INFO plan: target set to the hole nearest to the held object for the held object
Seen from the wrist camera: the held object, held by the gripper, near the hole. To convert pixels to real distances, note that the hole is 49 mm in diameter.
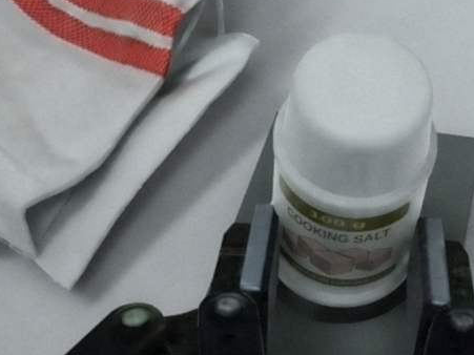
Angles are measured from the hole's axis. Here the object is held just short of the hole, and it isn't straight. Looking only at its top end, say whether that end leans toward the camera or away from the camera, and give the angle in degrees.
Toward the camera, 9°

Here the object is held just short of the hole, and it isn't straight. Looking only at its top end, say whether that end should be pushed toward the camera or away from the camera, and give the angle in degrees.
Away from the camera, 9°

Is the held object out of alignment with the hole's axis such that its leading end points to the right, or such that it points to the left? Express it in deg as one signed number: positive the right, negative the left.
-6

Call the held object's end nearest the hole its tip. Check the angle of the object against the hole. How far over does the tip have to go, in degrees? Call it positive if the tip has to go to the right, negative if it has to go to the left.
+6°

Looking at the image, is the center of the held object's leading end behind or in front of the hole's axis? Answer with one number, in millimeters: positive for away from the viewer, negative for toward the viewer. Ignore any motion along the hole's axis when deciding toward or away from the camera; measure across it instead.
-0.4

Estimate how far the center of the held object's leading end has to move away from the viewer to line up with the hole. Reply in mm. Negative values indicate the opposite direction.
0.4

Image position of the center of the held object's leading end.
[341, 236]

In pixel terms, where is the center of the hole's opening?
[344, 252]

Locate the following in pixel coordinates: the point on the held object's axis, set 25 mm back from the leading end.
[347, 192]

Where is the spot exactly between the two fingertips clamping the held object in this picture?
[343, 240]

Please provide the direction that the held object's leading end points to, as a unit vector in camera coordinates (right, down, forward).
[-0.07, 0.41, 0.91]

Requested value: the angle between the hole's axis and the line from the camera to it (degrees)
35°

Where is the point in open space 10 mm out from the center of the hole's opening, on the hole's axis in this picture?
[342, 232]

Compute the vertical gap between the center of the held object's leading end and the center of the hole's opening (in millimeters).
8.6 mm

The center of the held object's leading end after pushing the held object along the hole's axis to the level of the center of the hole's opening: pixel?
[343, 253]
